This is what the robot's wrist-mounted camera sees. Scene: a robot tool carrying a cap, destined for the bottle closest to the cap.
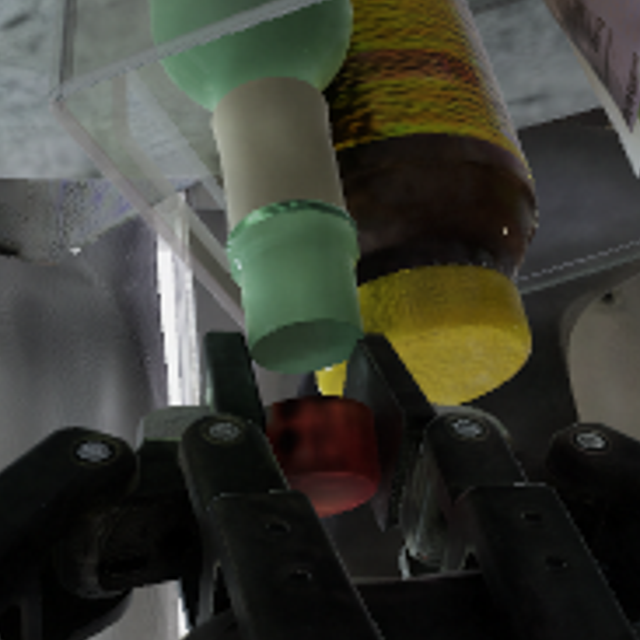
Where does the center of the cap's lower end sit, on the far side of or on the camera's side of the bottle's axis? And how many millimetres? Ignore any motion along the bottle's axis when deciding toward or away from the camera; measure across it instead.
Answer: camera's side, 3 mm
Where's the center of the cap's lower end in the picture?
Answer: (305, 426)
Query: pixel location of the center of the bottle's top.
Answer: (307, 348)
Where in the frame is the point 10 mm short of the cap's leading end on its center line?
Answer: (311, 478)
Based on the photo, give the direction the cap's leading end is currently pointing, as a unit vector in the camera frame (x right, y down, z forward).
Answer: [-0.02, -0.76, 0.65]
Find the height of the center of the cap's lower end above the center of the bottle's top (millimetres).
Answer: 16 mm
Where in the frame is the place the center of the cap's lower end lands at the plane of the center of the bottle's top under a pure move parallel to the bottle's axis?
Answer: (294, 342)
